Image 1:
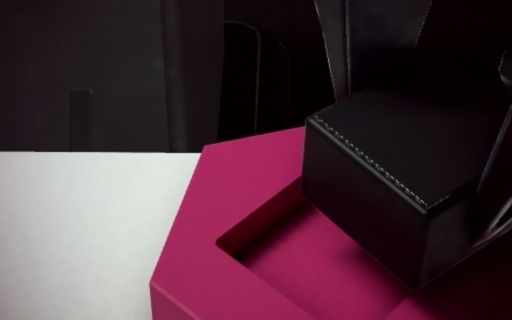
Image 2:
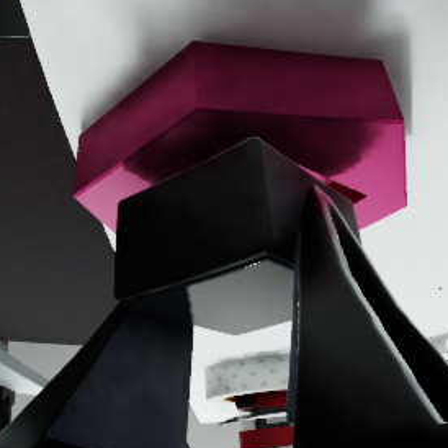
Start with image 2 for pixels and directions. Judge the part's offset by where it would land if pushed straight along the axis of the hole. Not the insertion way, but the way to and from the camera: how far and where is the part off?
21.2 mm too close to the camera

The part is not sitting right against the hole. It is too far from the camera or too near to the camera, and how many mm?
Too near to the camera, by 21.2 mm.

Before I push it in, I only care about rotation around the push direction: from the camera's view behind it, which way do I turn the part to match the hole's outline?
Counterclockwise

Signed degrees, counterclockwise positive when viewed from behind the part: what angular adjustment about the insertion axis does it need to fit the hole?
+8

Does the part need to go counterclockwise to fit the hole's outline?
Yes

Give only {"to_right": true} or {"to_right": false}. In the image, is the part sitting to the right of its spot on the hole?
{"to_right": false}
